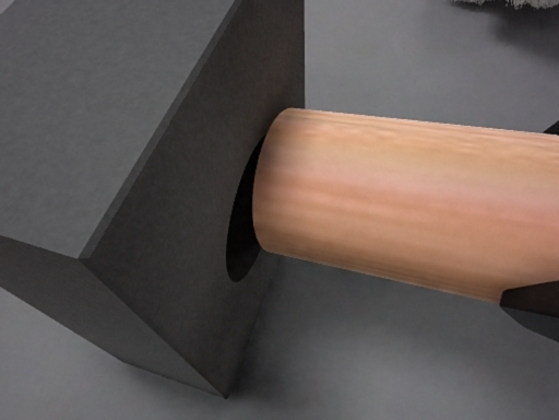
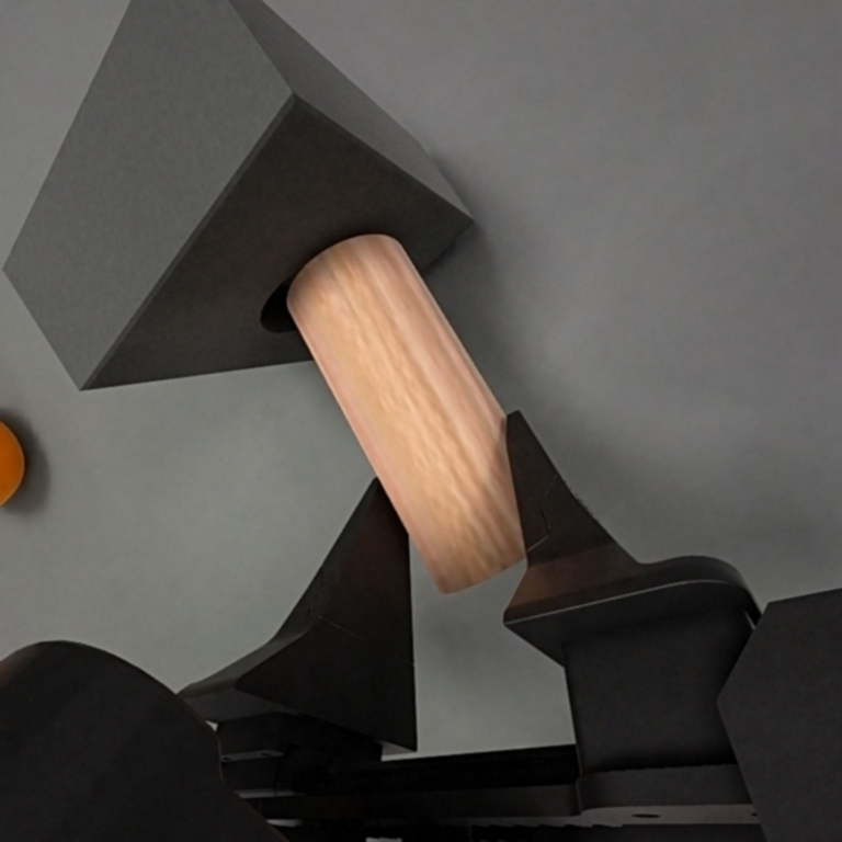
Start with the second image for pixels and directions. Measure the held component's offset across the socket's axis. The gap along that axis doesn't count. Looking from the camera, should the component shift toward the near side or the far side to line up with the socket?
Far side
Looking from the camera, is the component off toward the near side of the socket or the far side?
Near side
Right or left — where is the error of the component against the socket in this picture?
Right
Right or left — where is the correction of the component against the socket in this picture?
Left
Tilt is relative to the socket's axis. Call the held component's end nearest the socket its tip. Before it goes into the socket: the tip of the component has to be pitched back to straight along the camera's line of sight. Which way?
Toward the lens
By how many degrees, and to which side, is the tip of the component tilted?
4.6° to the right
